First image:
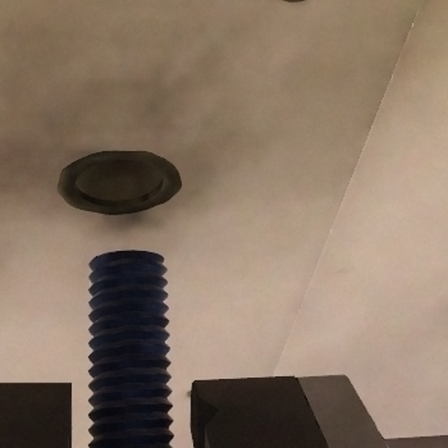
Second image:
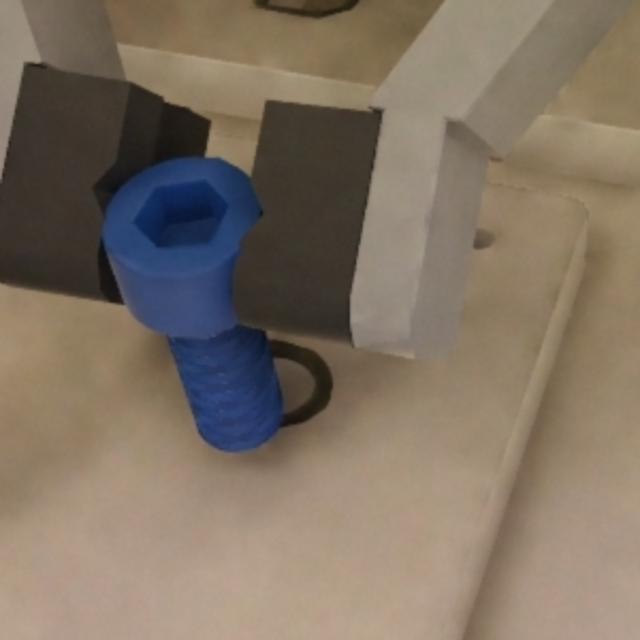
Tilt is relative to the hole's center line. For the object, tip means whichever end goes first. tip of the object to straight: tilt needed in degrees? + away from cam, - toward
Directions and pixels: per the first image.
+11°

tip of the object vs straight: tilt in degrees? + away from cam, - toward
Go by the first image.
-11°

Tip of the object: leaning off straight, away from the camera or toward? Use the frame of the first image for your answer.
Toward

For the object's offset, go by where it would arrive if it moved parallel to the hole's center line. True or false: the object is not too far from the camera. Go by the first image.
False

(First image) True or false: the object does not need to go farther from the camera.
True

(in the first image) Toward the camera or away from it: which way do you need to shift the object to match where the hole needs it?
Toward

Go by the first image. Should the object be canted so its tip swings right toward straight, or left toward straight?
Left

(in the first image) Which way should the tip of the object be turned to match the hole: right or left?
Left
